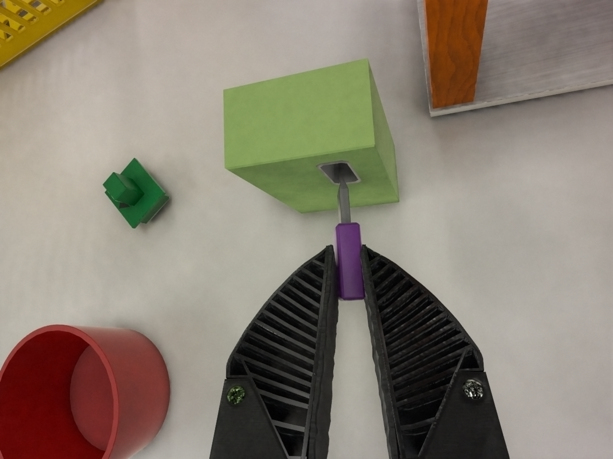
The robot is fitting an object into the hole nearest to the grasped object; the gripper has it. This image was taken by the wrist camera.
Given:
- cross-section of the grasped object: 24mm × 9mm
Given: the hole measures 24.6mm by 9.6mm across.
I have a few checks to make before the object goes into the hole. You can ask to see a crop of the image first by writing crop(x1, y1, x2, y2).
crop(250, 90, 470, 310)
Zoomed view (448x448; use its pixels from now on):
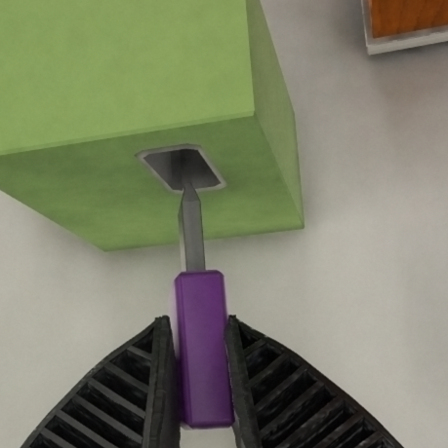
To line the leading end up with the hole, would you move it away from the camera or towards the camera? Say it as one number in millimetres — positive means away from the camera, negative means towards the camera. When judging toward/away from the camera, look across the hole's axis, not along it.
-5.6
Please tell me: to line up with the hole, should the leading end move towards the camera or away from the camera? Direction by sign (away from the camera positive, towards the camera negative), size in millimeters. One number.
-5.6
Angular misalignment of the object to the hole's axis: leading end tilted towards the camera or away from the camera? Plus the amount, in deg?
0 degrees
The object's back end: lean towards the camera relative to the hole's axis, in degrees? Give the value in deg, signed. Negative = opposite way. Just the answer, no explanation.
0
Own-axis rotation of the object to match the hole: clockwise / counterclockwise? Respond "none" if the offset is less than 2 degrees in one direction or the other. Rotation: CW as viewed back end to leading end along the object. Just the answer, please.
Counterclockwise
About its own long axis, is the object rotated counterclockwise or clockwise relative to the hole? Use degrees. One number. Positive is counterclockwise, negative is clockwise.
-17
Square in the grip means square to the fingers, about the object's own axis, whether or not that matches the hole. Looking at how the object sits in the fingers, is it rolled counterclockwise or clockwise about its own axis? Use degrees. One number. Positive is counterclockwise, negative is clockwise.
-7
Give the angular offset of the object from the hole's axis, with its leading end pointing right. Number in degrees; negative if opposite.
0
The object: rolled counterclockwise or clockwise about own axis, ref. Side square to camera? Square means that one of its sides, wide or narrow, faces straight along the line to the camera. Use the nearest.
Clockwise
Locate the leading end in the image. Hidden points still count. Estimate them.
[187, 187]
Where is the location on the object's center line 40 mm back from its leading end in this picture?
[203, 401]
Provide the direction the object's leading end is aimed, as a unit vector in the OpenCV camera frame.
[-0.06, -0.98, 0.17]
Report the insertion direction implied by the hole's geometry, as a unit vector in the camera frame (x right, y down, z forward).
[-0.05, -0.98, 0.17]
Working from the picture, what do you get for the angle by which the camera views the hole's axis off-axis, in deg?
73 degrees
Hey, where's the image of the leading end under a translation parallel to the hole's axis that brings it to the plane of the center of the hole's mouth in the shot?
[186, 179]
